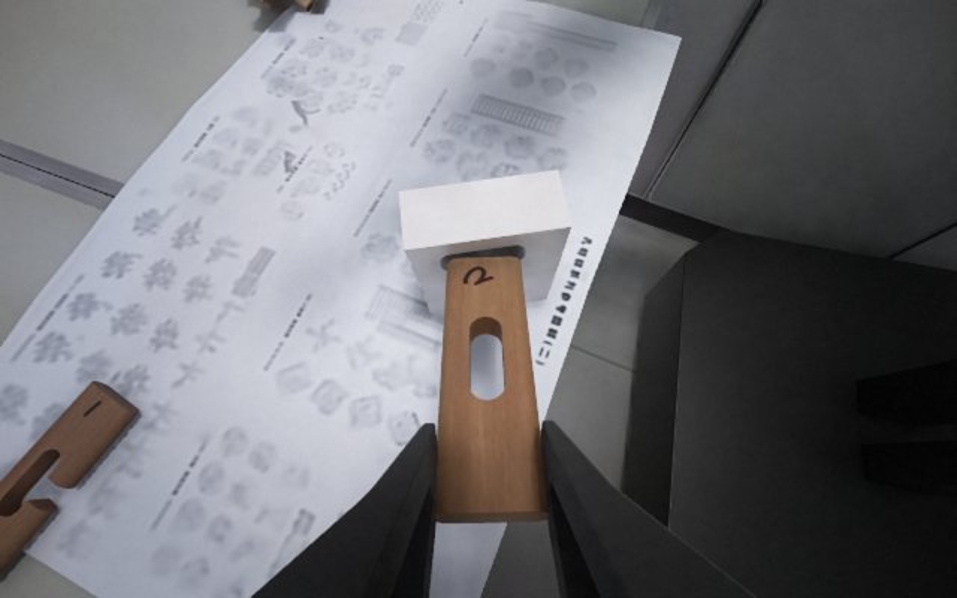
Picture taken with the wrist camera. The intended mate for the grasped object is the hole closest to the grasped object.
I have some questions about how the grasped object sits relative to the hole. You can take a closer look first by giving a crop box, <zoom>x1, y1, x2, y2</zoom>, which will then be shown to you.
<zoom>280, 168, 710, 598</zoom>
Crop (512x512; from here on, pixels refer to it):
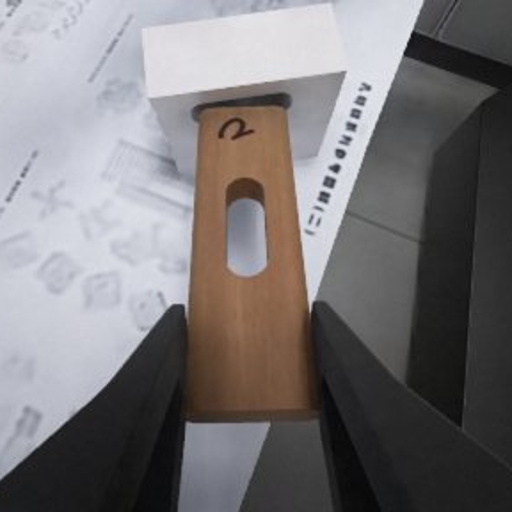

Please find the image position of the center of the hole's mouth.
(241, 108)

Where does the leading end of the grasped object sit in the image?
(242, 117)

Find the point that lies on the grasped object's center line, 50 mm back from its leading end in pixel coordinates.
(246, 251)

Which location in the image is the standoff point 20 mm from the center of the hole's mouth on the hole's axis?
(250, 164)

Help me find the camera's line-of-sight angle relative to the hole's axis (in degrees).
63°

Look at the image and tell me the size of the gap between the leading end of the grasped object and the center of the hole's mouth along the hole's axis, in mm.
3.5 mm

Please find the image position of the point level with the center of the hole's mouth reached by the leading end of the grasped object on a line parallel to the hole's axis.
(241, 108)

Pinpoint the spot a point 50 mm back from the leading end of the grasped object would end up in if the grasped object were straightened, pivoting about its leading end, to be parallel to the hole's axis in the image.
(267, 271)

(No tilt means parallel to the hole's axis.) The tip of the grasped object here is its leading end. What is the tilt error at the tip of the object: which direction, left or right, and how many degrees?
Right, 5°

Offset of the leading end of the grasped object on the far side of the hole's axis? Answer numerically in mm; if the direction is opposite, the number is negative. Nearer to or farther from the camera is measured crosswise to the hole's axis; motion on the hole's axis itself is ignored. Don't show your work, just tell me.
-0.4

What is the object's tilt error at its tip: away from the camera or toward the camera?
The tip is off by 21° away from the camera.

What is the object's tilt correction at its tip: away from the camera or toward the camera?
The tip needs 21° toward the camera.
